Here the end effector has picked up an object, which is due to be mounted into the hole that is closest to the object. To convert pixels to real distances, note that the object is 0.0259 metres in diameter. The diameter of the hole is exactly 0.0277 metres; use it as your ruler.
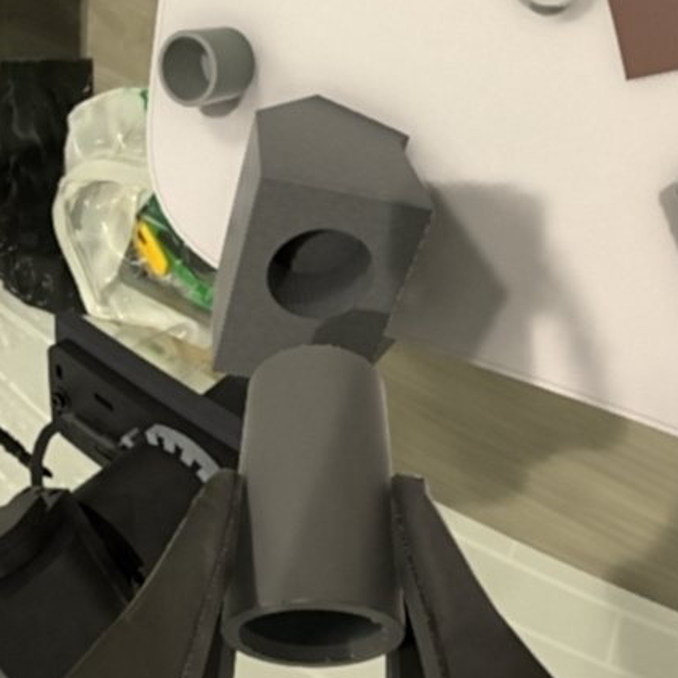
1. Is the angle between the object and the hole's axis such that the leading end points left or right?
right
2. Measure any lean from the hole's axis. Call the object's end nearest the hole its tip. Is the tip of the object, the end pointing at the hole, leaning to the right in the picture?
Yes
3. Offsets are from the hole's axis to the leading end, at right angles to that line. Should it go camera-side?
No.
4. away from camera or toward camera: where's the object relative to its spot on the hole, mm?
toward camera, 5.7 mm
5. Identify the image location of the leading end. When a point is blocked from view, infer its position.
[316, 393]
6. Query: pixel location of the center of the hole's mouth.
[321, 275]
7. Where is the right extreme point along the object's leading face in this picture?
[384, 386]
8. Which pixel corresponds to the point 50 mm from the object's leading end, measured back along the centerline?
[313, 638]
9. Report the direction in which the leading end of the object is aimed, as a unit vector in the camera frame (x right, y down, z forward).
[0.02, -0.54, 0.84]
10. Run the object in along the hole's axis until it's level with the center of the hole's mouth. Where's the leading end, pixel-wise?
[295, 261]
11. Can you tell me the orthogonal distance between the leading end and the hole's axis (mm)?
8.0 mm
